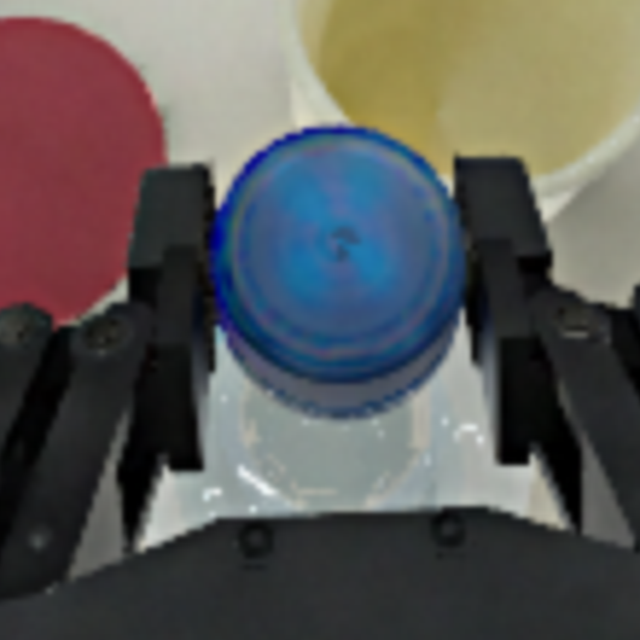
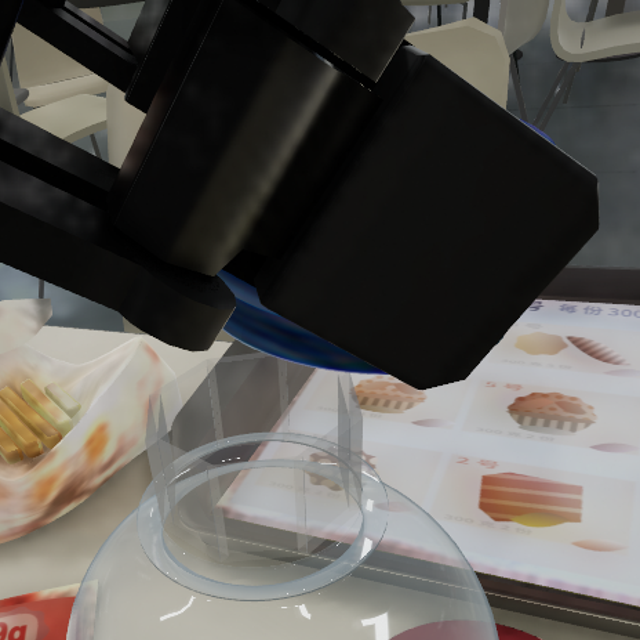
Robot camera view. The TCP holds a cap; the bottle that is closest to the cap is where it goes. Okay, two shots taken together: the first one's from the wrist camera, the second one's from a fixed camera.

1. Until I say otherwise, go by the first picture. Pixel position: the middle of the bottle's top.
(336, 396)
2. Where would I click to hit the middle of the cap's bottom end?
(338, 289)
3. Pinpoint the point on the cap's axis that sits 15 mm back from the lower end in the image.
(338, 246)
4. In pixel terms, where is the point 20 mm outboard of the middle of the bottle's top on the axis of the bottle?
(341, 381)
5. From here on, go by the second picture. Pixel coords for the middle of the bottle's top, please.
(249, 405)
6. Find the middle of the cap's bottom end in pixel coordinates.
(349, 304)
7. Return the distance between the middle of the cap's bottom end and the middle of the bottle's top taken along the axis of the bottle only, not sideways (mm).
10.9 mm
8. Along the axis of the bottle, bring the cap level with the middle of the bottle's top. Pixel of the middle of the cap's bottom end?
(348, 393)
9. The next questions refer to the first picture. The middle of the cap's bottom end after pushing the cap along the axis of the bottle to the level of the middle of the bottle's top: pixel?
(335, 302)
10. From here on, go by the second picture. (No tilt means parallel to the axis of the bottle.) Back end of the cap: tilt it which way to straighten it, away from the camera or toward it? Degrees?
Toward the camera, 2°
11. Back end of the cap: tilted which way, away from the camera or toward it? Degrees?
Away from the camera, 2°
